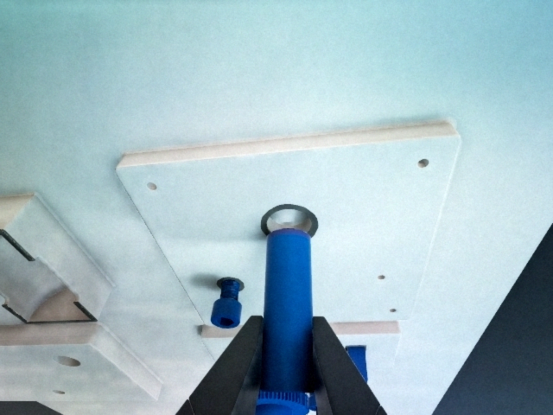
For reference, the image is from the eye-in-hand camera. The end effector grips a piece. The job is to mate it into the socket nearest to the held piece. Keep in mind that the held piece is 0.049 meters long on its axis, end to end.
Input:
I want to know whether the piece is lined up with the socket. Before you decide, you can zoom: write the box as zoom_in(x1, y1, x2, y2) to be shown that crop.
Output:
zoom_in(170, 165, 420, 415)
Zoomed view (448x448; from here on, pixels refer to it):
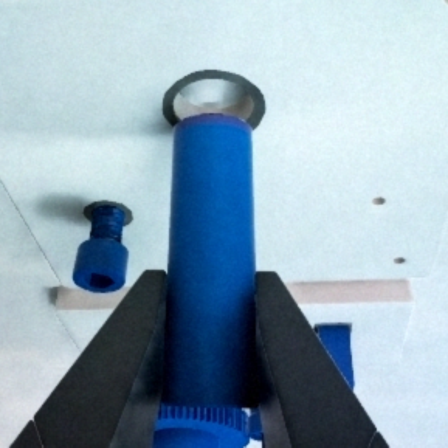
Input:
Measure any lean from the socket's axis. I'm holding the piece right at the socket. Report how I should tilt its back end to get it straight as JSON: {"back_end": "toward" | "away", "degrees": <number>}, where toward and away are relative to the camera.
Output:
{"back_end": "toward", "degrees": 18}
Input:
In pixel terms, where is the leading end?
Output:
[212, 128]
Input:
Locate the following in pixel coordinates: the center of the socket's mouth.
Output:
[213, 108]
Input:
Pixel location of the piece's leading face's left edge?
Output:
[173, 128]
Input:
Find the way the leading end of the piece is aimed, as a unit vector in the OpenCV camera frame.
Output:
[0.03, -0.88, 0.48]
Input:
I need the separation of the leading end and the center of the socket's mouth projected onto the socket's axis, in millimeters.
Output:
6.0 mm
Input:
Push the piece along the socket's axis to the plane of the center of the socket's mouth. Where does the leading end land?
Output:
[213, 107]
